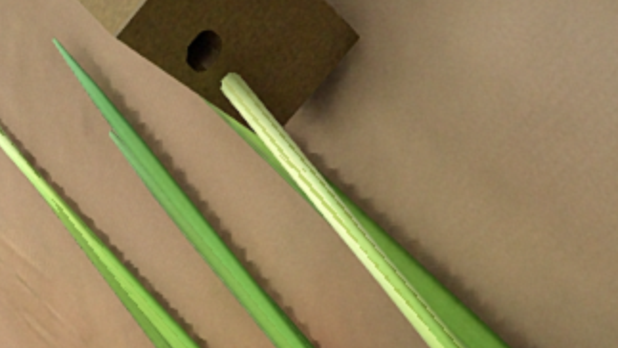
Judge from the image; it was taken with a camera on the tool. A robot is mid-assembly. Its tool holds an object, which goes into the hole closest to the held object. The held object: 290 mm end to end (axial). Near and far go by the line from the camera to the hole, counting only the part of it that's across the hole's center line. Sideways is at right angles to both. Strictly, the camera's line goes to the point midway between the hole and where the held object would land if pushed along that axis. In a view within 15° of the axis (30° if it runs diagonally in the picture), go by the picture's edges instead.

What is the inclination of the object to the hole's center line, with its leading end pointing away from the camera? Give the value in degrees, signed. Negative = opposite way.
11
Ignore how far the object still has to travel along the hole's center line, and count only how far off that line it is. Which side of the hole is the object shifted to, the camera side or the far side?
The far side, 9 mm.
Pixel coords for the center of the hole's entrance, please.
[204, 51]
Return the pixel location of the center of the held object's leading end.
[229, 81]
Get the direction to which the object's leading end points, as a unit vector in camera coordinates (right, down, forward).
[-0.49, -0.60, 0.63]
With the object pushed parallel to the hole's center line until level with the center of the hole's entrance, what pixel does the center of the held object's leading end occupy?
[226, 78]
